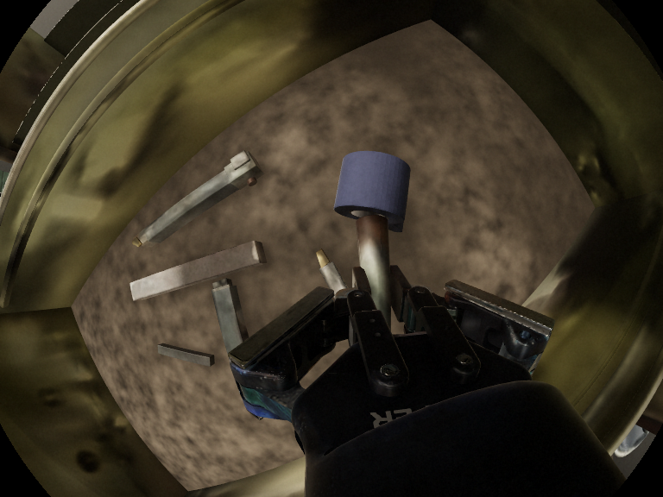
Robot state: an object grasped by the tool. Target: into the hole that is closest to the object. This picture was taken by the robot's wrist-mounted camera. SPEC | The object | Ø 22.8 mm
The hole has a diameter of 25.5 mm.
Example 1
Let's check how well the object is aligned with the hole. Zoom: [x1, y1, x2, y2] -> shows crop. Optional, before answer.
[310, 190, 460, 340]
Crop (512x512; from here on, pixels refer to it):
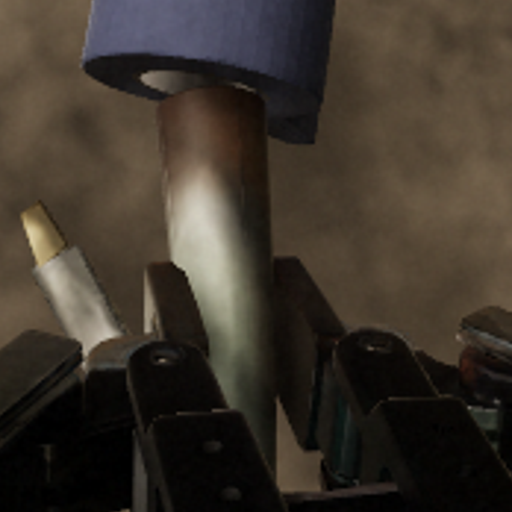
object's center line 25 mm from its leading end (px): (219, 227)
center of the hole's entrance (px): (200, 88)
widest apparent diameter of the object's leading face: 112 px
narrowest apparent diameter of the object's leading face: 46 px
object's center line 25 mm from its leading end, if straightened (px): (189, 231)
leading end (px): (210, 108)

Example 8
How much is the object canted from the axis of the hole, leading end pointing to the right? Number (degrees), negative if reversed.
-13

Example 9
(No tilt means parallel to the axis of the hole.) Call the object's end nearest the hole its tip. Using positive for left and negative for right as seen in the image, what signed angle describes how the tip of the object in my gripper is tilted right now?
13°

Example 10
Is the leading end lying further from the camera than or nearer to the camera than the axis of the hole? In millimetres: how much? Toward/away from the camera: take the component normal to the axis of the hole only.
Unclear from this view: somewhere between 5.0 mm nearer and 8.0 mm further. A closer look or another angle would help.

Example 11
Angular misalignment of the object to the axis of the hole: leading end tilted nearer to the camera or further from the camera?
further

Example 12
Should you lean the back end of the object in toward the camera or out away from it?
away
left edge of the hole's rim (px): (139, 78)
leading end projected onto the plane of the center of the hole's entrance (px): (213, 87)
